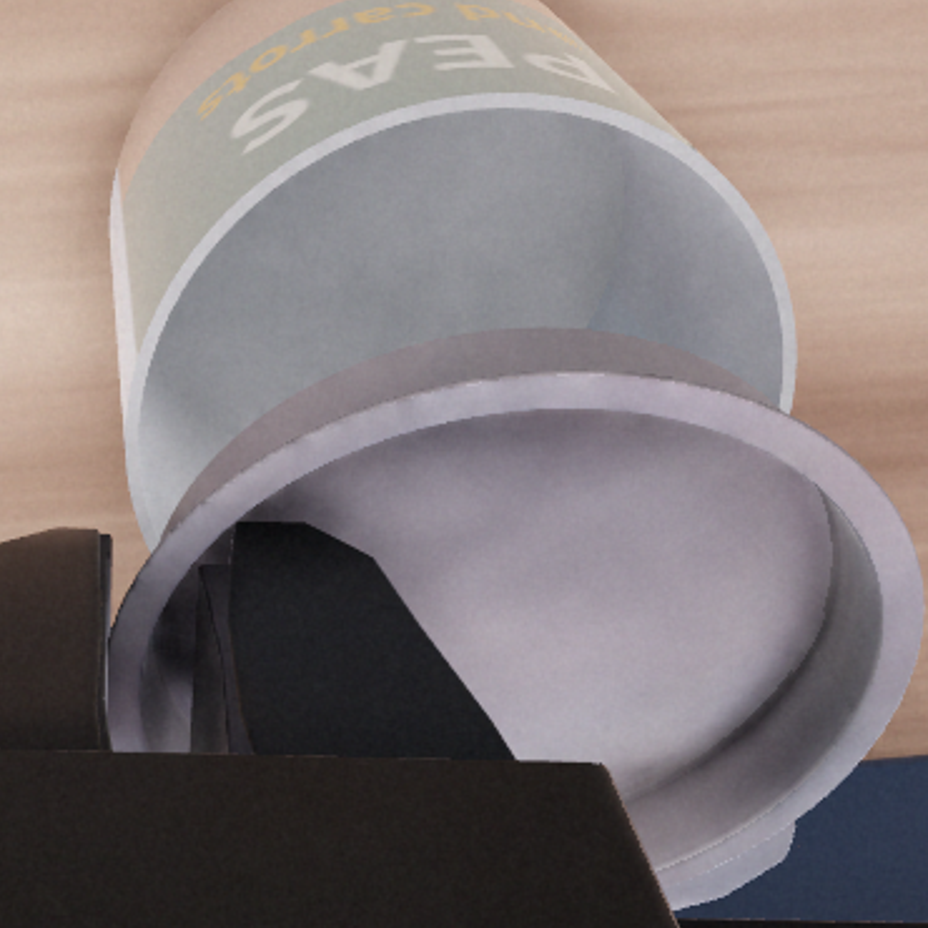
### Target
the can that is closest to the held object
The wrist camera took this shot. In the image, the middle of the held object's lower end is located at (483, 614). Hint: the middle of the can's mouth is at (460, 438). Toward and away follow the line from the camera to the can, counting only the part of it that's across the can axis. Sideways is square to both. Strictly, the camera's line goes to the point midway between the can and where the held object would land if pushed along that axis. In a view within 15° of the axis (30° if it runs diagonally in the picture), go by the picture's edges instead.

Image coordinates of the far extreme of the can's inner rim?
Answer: (554, 668)
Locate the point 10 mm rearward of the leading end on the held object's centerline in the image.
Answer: (500, 699)
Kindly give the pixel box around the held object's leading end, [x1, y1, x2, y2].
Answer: [144, 326, 836, 820]
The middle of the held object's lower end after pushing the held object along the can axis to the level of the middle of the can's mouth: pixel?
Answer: (442, 511)
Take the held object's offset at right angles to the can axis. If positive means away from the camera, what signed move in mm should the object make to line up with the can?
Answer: -6.8 mm
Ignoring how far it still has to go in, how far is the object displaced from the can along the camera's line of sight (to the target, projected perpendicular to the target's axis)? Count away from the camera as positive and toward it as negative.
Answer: +6.8 mm
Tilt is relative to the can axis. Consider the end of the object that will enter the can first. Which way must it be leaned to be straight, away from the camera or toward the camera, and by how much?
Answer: Away from the camera, 7.9°
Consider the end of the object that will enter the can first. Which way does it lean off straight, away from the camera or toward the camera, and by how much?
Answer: Toward the camera, 7.9°
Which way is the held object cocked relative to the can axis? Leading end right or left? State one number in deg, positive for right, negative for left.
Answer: 7.3
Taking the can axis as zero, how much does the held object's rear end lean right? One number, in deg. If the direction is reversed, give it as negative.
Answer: -7.3
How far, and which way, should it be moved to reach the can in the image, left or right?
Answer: 4.1 mm right
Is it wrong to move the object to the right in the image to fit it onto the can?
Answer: No
